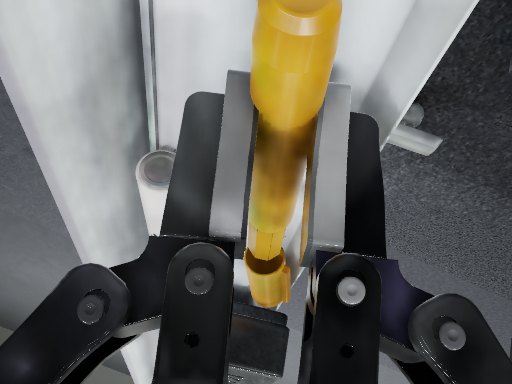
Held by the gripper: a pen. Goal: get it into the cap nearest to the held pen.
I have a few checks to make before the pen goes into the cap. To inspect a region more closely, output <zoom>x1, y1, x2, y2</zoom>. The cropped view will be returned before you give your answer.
<zoom>200, 170, 360, 330</zoom>
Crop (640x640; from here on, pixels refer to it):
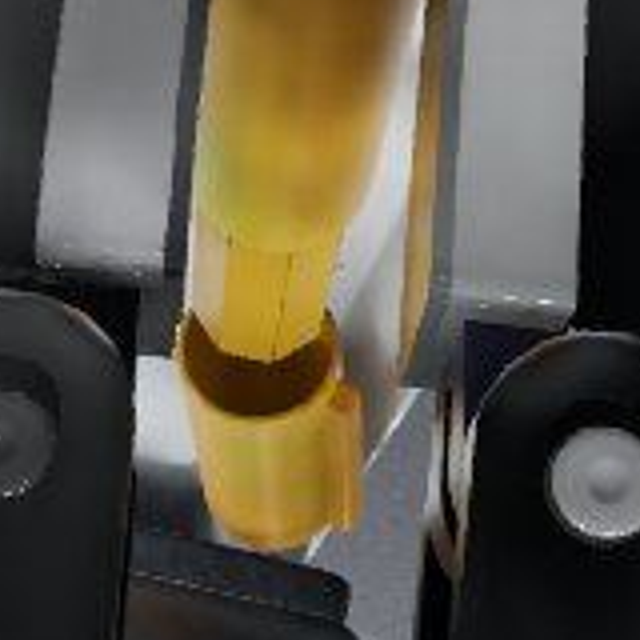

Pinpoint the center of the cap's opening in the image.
[258, 346]

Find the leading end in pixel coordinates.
[260, 295]

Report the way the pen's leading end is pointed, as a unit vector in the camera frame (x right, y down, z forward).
[-0.03, 0.39, 0.92]

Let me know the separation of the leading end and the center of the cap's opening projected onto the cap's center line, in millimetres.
3

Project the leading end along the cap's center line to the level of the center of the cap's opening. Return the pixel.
[261, 306]

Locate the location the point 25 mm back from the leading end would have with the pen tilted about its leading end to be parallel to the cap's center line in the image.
[251, 174]

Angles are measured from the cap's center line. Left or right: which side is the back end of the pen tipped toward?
Right

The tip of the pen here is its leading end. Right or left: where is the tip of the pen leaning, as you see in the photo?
left

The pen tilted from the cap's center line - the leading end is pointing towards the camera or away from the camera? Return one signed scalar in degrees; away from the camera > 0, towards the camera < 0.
8

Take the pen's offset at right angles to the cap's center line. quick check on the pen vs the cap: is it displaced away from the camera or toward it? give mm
away from the camera, 4 mm
